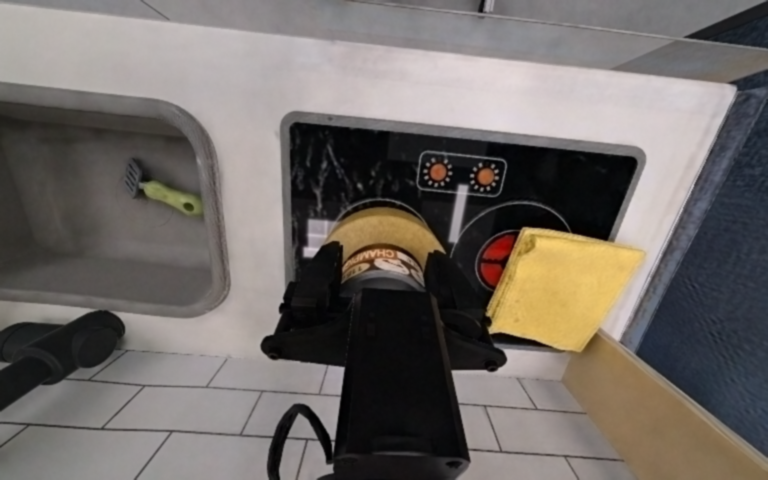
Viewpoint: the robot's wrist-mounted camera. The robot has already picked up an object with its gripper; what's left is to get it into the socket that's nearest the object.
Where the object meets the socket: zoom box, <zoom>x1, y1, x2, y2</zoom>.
<zoom>290, 200, 440, 350</zoom>
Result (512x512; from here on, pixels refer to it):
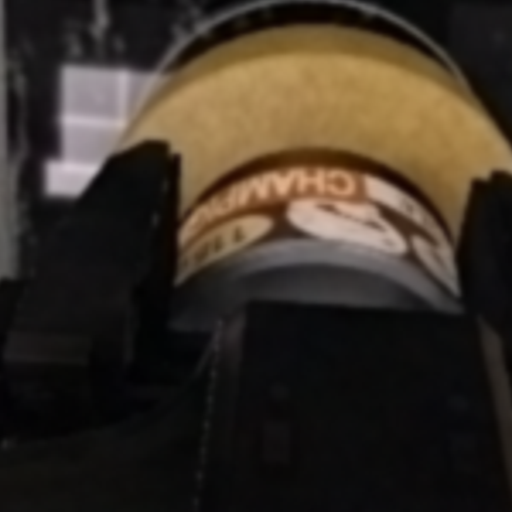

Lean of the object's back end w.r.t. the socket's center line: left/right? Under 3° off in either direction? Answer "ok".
ok

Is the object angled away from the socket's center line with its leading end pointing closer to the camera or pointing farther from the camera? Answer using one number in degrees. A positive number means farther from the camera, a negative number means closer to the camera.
-8

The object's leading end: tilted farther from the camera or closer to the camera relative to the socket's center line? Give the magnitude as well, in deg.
Closer, 8°

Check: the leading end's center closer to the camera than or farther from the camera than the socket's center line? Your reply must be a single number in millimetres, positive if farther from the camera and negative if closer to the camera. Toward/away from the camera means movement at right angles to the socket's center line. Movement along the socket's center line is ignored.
-0.9

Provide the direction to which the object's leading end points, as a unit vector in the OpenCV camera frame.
[-0.02, -0.44, 0.90]

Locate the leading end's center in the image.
(309, 296)

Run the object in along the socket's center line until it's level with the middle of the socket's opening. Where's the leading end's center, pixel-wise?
(310, 283)

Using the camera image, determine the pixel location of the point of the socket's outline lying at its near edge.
(314, 147)

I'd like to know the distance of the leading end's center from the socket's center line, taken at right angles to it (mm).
1.1 mm
